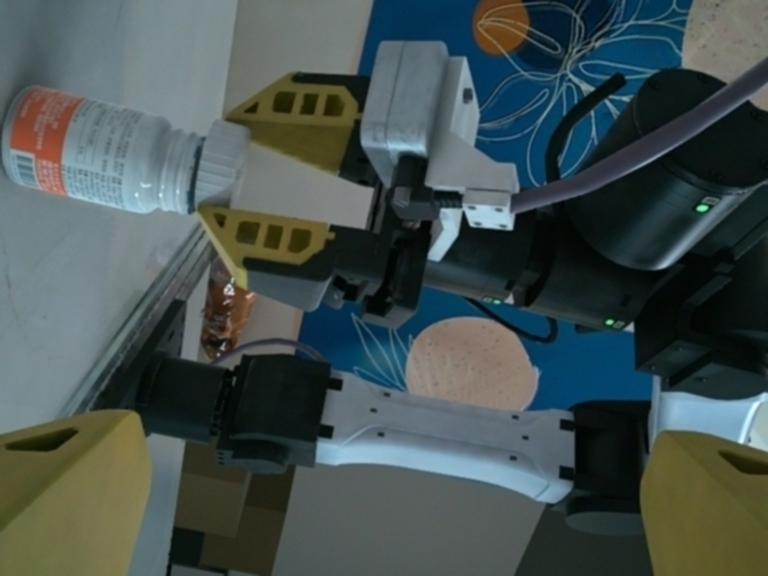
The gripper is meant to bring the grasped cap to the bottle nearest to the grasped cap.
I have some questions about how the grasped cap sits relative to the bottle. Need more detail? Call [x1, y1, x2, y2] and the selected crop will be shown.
[110, 60, 310, 260]
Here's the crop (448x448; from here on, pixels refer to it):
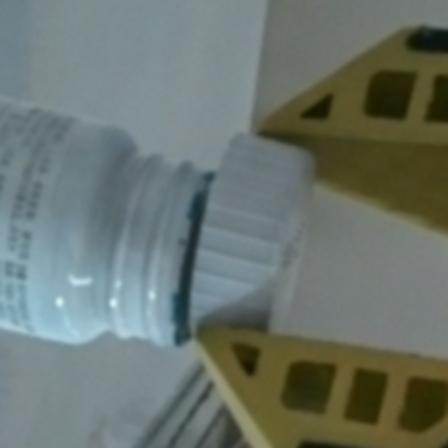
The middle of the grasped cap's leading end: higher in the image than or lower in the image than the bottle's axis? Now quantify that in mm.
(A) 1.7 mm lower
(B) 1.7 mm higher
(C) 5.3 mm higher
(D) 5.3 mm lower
C
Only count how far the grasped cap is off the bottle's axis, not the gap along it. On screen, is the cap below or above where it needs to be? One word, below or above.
above
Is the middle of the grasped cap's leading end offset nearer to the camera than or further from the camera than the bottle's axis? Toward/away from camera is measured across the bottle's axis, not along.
Further
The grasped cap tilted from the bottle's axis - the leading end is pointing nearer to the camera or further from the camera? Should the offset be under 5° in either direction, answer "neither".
neither
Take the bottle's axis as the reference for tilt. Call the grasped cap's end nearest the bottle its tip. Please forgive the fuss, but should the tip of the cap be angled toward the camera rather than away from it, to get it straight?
No
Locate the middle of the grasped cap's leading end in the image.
(216, 236)
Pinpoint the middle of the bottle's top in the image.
(201, 260)
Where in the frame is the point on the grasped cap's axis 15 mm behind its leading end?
(291, 254)
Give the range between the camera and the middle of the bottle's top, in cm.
32.5 cm
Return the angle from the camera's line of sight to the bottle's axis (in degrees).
79°
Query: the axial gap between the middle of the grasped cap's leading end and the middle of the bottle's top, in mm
1.0 mm
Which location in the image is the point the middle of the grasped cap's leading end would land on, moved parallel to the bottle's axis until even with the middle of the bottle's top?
(211, 234)
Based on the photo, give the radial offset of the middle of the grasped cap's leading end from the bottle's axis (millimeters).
7.0 mm
